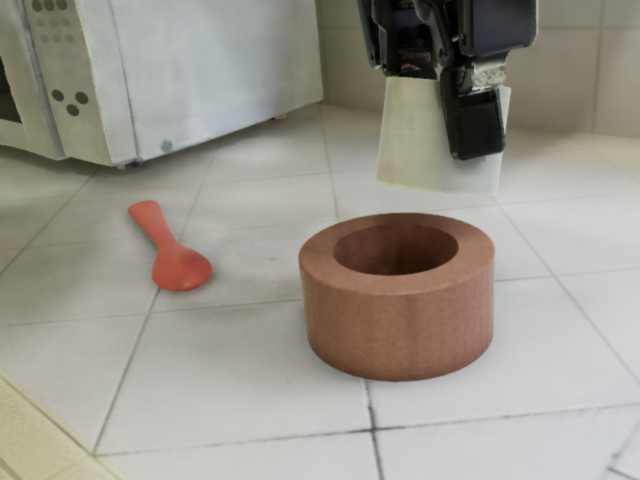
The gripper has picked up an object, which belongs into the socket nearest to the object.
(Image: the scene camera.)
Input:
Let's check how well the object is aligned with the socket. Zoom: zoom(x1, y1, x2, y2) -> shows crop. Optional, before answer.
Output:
zoom(250, 0, 640, 390)
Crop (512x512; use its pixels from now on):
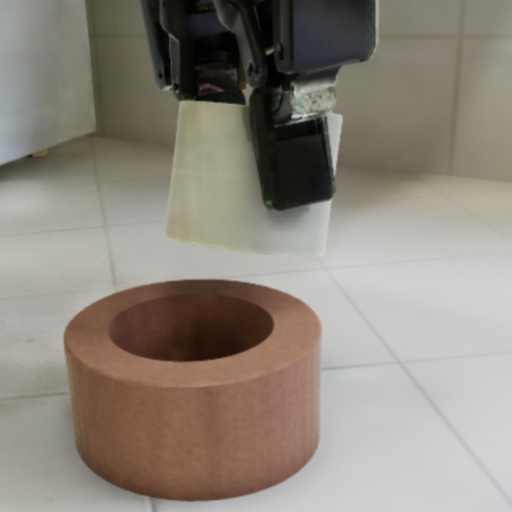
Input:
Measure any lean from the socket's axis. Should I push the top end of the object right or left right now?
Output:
Left
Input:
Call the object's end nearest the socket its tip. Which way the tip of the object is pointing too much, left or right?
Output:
It points too much to the left.
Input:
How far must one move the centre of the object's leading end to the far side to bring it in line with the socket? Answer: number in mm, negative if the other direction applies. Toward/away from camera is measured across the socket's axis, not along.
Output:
-20.6
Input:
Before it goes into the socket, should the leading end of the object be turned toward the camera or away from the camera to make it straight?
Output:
away
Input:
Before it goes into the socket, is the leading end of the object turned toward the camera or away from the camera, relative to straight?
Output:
toward
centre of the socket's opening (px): (189, 324)
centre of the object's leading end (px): (242, 245)
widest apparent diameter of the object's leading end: 161 px
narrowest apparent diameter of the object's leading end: 12 px
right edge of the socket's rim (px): (273, 322)
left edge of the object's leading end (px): (164, 237)
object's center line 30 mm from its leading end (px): (253, 161)
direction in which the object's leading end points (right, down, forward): [-0.10, 0.98, 0.17]
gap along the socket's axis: 21.3 mm
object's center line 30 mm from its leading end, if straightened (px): (241, 163)
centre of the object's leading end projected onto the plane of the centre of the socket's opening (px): (244, 300)
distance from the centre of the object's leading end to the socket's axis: 28.4 mm
